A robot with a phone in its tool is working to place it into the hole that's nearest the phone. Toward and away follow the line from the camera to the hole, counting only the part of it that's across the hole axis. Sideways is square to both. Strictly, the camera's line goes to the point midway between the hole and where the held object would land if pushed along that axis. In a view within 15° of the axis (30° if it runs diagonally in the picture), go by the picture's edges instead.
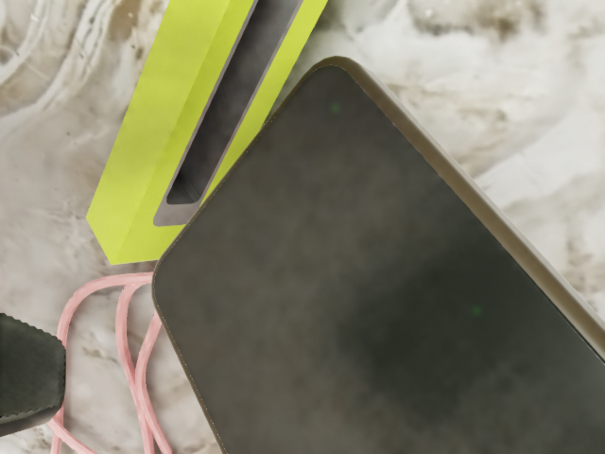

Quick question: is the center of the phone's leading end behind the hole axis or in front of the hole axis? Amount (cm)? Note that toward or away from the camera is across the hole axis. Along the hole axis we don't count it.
Behind, 0.5 cm
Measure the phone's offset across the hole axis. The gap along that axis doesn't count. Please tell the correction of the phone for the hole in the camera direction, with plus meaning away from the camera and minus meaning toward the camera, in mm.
-5 mm
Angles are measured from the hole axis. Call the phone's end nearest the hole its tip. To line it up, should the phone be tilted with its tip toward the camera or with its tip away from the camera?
Tilt it 5° with its tip toward the camera.
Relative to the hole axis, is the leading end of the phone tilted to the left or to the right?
Right
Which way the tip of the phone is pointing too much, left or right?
It points too much to the right.
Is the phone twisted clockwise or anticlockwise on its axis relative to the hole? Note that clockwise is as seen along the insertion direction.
Clockwise
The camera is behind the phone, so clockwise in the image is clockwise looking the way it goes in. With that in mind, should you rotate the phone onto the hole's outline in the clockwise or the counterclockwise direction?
Rotate it in the counterclockwise direction.
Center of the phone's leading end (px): x=240, y=171
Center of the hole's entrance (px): x=237, y=86
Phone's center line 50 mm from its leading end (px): x=345, y=335
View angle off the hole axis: 49°
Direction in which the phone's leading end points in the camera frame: [-0.47, -0.69, 0.55]
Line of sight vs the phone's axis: 50°
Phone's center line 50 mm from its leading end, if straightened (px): x=359, y=334
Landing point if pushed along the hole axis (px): x=208, y=127
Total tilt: 5°
